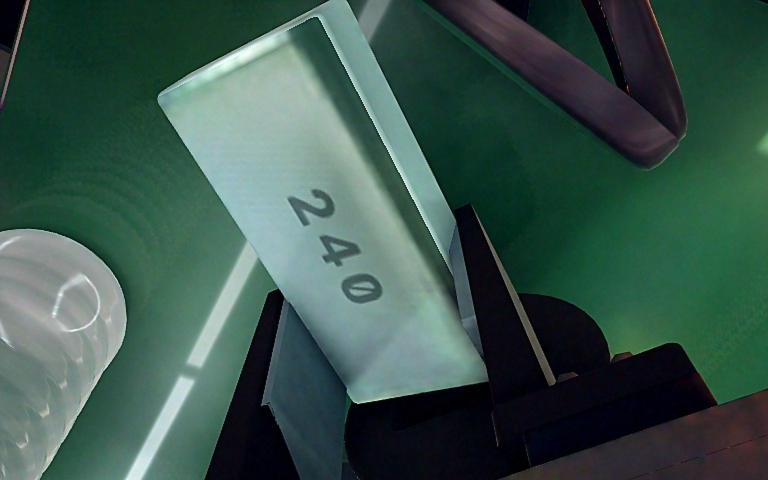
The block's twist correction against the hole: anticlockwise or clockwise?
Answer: The twist correction is anticlockwise.

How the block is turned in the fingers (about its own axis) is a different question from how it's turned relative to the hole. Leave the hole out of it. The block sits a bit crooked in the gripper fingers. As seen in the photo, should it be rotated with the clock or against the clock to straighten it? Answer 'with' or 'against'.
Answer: against

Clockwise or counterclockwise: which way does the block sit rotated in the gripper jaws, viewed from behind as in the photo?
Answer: Clockwise

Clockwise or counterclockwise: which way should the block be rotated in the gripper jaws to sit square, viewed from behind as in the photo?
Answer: Counterclockwise

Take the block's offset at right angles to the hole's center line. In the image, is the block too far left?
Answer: Yes

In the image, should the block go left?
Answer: No

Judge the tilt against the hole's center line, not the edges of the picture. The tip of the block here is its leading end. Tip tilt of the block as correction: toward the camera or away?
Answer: As correction, the tip should be tilted 2° away from the camera.
